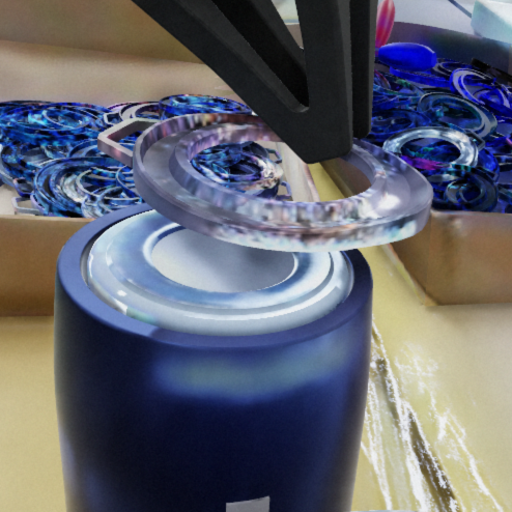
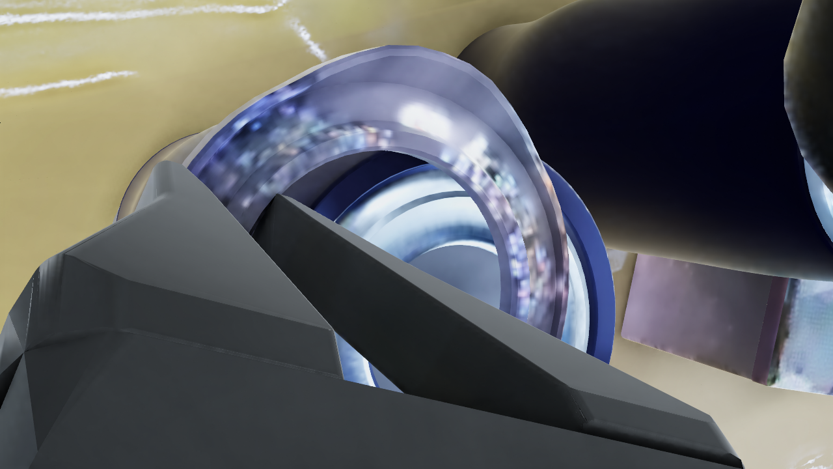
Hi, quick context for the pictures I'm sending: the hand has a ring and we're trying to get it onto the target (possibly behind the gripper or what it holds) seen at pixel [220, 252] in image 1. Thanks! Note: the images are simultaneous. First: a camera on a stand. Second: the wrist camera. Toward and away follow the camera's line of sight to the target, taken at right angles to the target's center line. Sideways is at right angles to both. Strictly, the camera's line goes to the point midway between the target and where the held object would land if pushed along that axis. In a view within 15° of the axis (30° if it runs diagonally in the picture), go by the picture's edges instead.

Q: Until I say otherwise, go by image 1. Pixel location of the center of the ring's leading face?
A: (274, 183)
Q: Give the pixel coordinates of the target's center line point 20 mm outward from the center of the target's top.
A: (222, 175)
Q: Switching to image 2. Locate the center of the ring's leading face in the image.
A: (367, 309)
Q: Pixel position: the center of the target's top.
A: (460, 343)
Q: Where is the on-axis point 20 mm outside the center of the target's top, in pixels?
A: (519, 369)
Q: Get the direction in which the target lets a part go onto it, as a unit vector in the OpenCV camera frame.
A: [-0.43, -0.11, 0.90]
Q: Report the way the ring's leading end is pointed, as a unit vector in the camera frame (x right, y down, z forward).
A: [-0.43, -0.10, 0.90]
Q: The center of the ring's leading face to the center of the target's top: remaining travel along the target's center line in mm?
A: 9.8 mm
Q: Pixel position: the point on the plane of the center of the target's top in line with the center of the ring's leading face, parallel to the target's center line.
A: (344, 298)
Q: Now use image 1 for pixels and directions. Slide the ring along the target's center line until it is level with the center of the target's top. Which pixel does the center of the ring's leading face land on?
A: (271, 217)
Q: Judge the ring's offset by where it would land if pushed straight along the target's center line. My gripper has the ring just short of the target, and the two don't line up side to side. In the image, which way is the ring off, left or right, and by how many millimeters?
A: Right, 12.0 mm
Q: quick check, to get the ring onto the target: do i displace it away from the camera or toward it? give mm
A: toward the camera, 20.8 mm
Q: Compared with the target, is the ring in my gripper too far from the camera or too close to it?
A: It's too far from the camera.
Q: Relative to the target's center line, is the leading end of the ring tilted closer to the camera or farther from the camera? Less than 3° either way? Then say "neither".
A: neither
